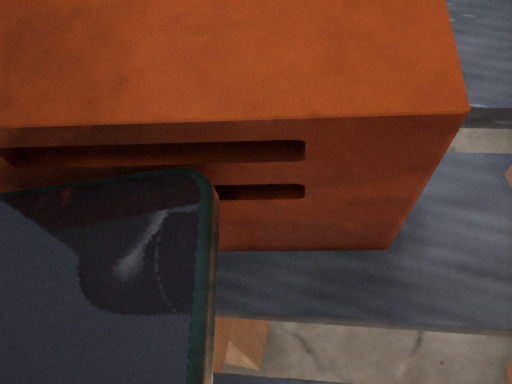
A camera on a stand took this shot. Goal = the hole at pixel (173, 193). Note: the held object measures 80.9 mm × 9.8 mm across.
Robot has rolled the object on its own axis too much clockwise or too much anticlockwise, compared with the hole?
anticlockwise
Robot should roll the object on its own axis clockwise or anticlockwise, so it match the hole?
clockwise
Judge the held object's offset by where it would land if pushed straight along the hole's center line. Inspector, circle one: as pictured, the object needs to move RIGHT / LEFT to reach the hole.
Right
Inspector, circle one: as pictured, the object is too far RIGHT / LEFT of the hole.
Left
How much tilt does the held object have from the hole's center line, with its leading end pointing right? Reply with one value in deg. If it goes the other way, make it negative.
1
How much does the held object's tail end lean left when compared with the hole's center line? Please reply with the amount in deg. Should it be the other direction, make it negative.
1
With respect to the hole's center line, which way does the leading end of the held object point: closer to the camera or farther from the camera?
farther
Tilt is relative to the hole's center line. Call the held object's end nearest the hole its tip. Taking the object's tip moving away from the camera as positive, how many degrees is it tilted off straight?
6°
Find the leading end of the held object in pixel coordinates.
(89, 186)
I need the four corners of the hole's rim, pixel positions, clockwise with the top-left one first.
(39, 188), (305, 183), (304, 199), (56, 203)
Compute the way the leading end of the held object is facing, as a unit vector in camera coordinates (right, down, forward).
[0.00, -0.86, 0.52]
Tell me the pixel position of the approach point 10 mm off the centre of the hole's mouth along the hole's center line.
(170, 223)
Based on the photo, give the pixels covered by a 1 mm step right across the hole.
3.2
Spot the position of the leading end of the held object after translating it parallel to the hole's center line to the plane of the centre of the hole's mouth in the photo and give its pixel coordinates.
(90, 181)
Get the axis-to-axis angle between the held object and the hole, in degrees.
6
